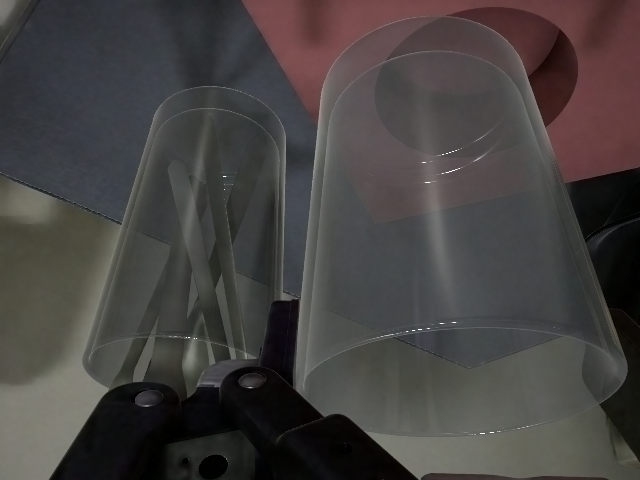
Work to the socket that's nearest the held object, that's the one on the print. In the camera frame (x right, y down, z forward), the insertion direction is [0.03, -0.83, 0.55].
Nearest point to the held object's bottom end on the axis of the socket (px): (478, 121)
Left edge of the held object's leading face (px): (325, 113)
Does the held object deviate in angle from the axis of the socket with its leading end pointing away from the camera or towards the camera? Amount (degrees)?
1° towards
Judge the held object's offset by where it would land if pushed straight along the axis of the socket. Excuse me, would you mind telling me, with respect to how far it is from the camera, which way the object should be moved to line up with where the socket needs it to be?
Farther from the camera
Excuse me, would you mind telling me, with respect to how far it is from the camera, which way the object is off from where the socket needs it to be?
Too near the camera
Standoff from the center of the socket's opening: 13.9 mm
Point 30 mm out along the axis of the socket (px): (483, 158)
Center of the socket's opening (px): (473, 92)
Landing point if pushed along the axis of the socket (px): (418, 67)
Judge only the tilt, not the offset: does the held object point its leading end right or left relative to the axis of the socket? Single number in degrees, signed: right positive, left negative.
-1
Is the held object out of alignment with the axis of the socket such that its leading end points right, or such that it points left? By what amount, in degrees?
1° left
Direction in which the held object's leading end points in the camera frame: [0.01, -0.84, 0.54]
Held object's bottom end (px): (420, 96)
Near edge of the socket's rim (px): (466, 9)
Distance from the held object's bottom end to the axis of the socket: 23.2 mm
